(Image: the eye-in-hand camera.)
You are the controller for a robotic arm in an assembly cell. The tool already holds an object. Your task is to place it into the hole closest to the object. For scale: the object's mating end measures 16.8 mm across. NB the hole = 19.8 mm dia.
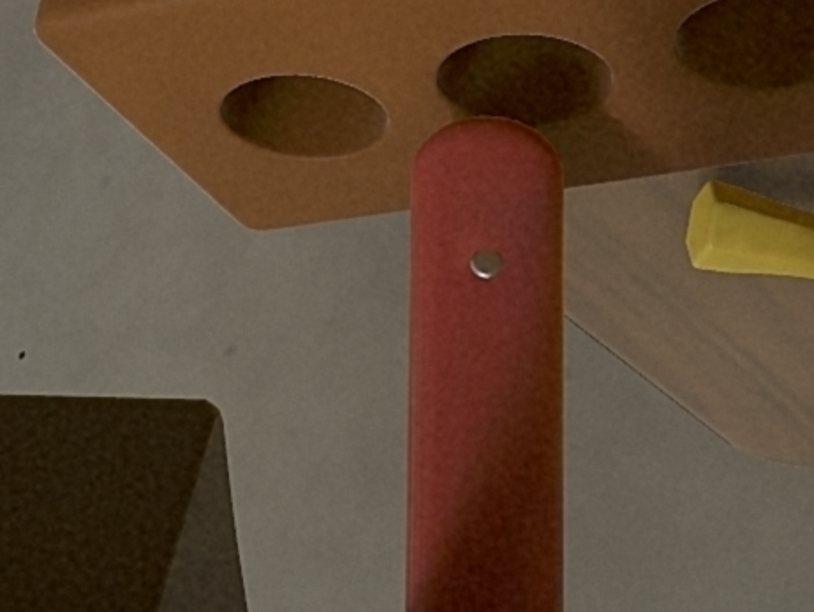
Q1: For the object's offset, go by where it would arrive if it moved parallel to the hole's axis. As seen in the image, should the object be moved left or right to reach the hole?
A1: Right
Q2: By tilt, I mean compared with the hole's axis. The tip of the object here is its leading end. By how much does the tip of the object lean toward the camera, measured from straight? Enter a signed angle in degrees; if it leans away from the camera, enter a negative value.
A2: 4°
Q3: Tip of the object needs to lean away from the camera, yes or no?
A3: Yes
